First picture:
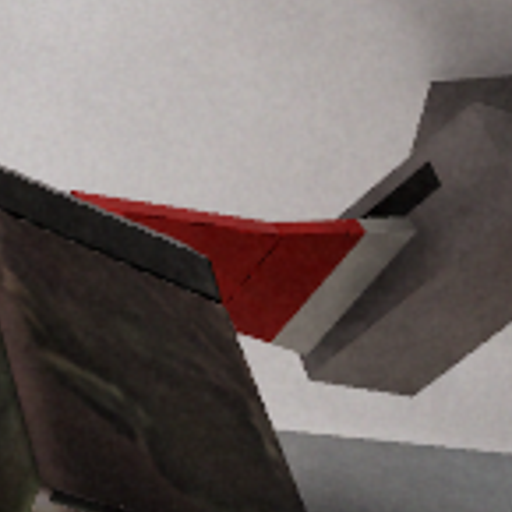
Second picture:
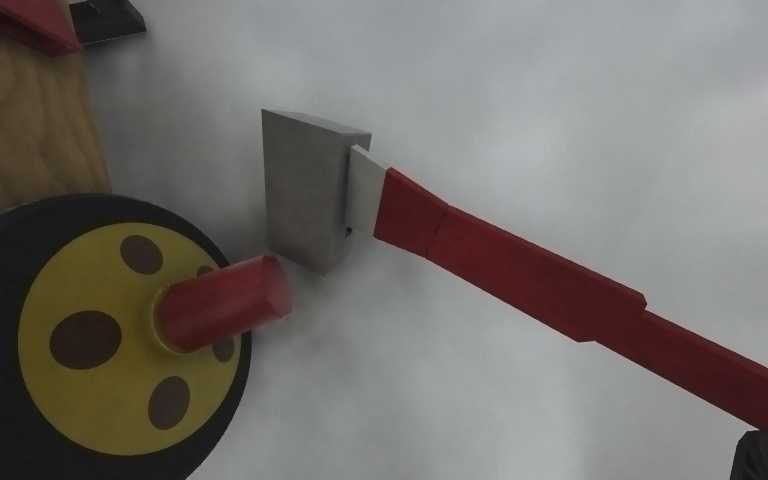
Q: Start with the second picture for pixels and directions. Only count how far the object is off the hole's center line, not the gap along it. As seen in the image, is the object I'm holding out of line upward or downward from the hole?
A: upward
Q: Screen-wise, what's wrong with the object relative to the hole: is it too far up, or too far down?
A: It's too far up on the screen.
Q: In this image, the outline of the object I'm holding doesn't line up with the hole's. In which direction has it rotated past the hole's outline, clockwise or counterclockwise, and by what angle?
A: Counterclockwise, 11°.
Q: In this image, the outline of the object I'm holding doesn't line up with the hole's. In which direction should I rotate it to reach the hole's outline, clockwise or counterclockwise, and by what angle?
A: Clockwise, 11°.
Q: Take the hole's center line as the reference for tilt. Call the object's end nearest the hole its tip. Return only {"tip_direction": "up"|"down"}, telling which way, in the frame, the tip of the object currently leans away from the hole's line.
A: {"tip_direction": "up"}
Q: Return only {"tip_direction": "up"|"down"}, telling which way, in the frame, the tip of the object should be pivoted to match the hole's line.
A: {"tip_direction": "down"}
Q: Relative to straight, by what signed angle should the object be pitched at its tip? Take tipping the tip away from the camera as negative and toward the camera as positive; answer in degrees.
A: +5°
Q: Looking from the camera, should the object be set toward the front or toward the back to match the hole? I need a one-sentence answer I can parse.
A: It should be set toward the back.
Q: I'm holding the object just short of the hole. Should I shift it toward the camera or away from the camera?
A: I should shift it away from the camera.
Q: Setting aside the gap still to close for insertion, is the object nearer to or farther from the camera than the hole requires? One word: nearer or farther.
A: nearer
